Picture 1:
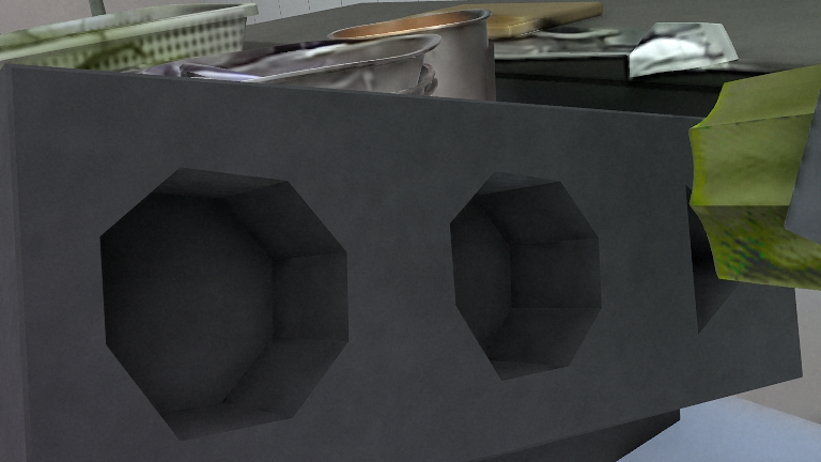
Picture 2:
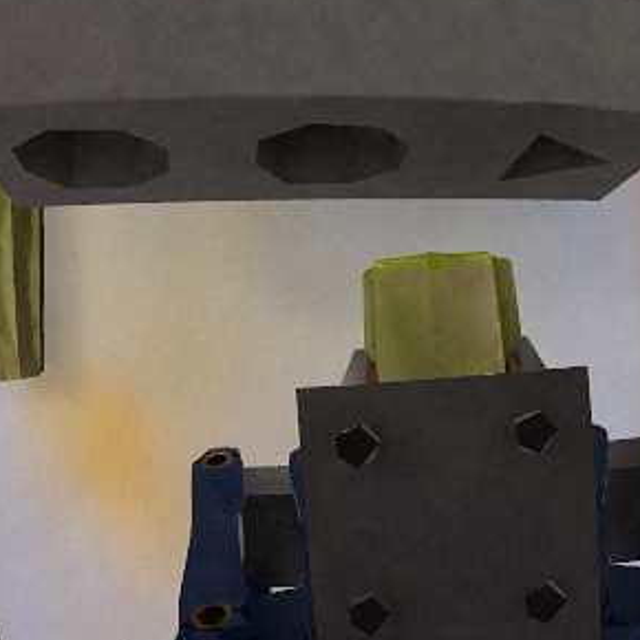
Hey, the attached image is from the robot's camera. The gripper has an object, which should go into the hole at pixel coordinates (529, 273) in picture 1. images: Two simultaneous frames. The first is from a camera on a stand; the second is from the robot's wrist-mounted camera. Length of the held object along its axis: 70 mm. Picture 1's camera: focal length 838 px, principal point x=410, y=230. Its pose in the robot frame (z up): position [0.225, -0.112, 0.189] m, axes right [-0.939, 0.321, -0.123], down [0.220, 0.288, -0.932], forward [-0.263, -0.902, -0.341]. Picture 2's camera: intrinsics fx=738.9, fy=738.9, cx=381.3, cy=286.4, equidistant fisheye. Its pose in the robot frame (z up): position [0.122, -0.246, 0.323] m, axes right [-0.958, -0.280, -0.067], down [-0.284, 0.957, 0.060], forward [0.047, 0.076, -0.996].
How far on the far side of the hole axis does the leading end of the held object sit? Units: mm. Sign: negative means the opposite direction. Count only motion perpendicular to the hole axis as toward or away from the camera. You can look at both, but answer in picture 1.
+23
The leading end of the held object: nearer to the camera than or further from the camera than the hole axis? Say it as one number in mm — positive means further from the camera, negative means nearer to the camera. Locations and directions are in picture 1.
+23
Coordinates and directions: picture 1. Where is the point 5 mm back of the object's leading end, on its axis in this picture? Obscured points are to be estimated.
x=763, y=181
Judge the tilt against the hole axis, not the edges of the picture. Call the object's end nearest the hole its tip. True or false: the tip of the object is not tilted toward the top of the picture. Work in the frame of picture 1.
False
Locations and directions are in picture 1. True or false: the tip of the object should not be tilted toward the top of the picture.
True
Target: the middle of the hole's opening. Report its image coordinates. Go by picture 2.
x=329, y=156
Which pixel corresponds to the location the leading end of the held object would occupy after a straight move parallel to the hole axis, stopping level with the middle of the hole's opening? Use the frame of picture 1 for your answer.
x=596, y=201
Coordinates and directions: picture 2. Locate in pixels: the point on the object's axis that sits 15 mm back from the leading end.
x=437, y=322
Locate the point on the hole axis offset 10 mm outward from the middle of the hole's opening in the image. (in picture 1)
x=564, y=271
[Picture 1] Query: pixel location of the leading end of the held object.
x=739, y=182
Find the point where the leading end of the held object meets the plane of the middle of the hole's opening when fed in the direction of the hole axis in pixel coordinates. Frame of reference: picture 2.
x=420, y=135
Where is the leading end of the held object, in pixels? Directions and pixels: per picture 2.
x=433, y=264
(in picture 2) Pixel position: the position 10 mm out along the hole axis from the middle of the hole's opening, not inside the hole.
x=331, y=189
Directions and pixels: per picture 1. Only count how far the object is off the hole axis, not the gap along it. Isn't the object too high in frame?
Yes
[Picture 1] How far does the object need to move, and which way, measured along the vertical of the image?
14 mm toward the bottom
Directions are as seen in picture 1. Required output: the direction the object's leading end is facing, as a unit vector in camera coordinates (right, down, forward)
[-0.60, -0.01, 0.80]
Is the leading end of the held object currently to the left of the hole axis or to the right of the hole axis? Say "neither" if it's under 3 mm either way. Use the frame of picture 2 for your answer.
Right
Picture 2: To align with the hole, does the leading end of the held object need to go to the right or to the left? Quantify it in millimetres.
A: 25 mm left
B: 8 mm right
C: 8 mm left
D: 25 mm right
A
